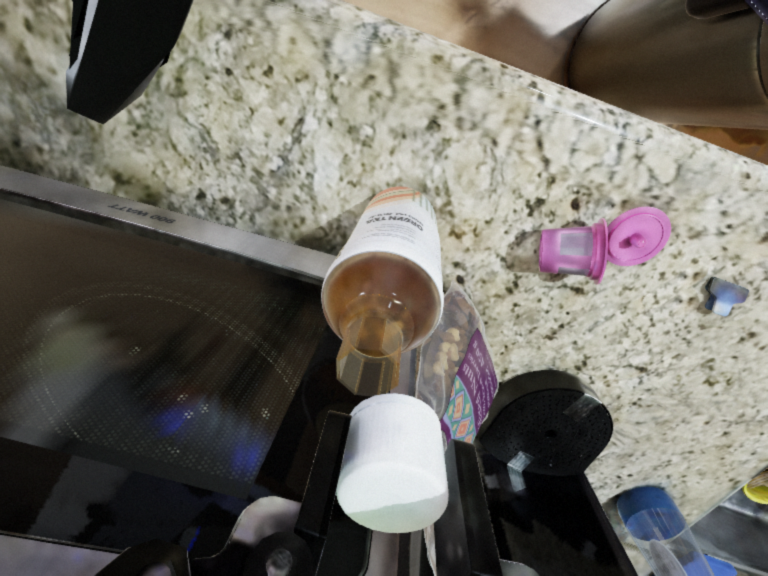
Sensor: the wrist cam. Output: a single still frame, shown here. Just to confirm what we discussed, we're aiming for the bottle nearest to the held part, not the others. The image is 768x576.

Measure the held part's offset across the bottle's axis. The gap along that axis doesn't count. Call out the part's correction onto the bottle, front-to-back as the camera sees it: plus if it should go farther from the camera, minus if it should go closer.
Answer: -2.0 mm

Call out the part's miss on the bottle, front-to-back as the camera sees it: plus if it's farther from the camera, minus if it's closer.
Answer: +2.0 mm

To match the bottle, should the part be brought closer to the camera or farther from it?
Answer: Closer

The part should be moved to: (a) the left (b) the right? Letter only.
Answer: a

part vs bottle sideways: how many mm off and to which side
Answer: 11.9 mm, right
